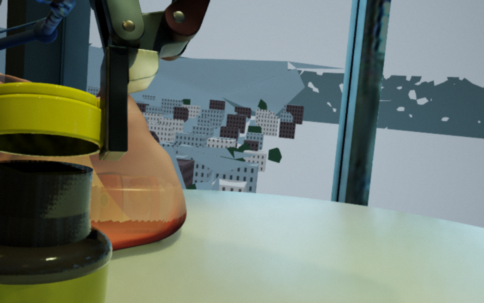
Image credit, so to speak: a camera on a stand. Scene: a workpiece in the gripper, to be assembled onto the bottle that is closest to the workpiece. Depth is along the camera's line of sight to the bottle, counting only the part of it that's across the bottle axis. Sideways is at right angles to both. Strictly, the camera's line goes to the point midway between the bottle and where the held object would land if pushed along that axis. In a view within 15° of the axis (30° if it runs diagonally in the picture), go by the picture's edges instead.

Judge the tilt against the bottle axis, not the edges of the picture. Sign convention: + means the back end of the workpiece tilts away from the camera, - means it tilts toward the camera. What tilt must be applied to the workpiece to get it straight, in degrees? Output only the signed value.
-18
